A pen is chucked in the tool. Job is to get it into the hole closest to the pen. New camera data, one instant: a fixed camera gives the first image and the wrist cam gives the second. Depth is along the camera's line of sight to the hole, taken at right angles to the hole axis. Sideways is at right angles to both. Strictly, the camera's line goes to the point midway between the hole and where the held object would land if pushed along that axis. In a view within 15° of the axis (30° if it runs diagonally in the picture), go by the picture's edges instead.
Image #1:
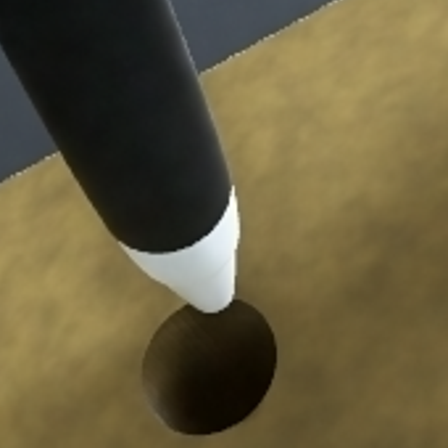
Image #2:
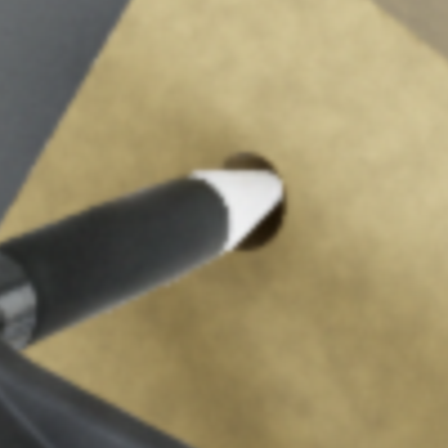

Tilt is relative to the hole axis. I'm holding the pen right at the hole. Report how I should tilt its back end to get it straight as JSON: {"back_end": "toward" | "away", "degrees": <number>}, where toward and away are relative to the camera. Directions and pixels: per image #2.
{"back_end": "away", "degrees": 3}
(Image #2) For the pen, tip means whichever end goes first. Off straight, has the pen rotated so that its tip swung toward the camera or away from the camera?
Away from the camera
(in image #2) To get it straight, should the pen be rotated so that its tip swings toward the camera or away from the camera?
Toward the camera
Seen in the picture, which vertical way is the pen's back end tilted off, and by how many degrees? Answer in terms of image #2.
Down, 10°
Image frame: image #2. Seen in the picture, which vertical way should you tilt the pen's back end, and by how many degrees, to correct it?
Up, 10°
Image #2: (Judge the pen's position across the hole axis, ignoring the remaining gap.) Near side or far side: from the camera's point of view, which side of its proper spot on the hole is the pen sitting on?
Near side
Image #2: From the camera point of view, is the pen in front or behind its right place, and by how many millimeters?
In front, 5 mm
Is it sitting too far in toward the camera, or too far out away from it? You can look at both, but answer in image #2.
Too far in toward the camera
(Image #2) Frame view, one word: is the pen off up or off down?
up
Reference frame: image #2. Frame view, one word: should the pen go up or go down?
down
